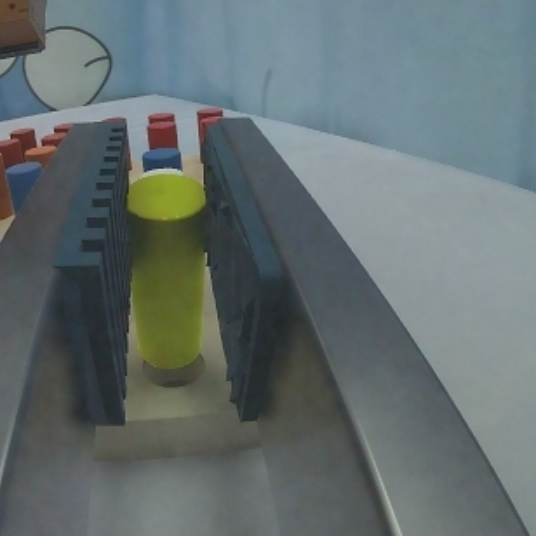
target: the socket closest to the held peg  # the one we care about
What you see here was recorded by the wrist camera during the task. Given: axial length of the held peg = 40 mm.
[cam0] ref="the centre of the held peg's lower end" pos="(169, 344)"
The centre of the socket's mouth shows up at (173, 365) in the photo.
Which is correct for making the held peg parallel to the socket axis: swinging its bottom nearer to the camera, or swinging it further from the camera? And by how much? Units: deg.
Nearer, 12°

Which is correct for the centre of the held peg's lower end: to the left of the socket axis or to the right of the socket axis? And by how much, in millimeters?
Left, 0.2 mm

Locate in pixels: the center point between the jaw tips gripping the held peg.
(163, 184)

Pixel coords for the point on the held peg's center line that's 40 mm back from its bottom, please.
(165, 195)

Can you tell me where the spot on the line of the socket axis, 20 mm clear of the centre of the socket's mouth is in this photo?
(164, 295)

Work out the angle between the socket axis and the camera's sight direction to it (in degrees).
47°

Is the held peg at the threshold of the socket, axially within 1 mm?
No

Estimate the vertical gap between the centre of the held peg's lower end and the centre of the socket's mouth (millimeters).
5.4 mm

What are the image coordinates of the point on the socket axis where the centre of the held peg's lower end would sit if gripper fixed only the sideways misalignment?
(171, 348)

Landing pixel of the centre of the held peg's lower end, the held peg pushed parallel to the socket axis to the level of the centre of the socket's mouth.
(172, 361)
